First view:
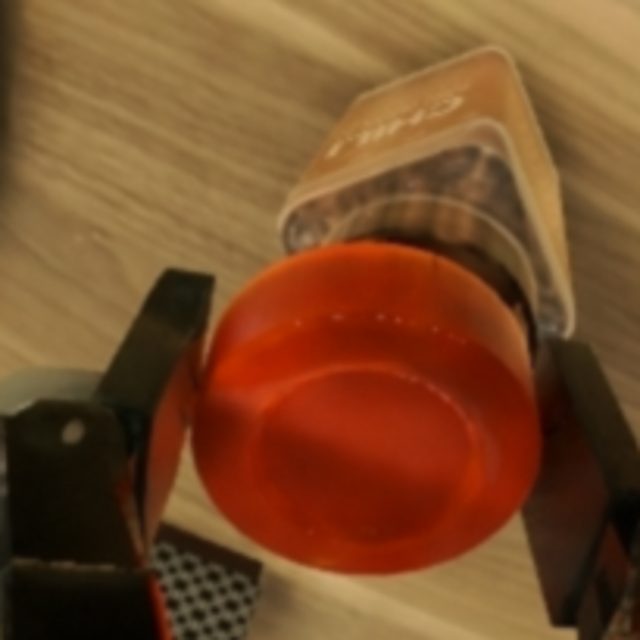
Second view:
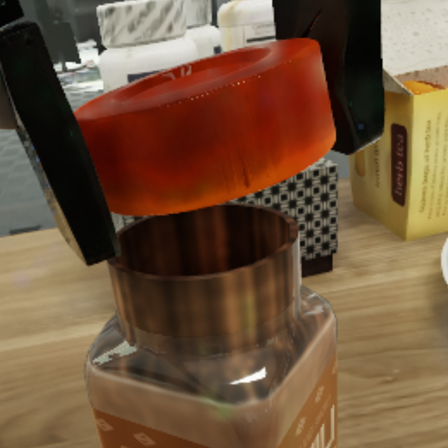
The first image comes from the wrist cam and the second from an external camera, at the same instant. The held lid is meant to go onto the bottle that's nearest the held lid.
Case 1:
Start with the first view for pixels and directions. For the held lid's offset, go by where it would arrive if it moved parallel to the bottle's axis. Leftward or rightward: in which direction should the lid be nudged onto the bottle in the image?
Rightward

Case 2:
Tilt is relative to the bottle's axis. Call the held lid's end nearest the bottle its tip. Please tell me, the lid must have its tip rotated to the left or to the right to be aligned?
To the right.

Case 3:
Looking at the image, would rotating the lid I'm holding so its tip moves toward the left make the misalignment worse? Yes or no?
Yes

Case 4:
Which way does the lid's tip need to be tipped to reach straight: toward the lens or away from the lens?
Away from the lens, by 3°.
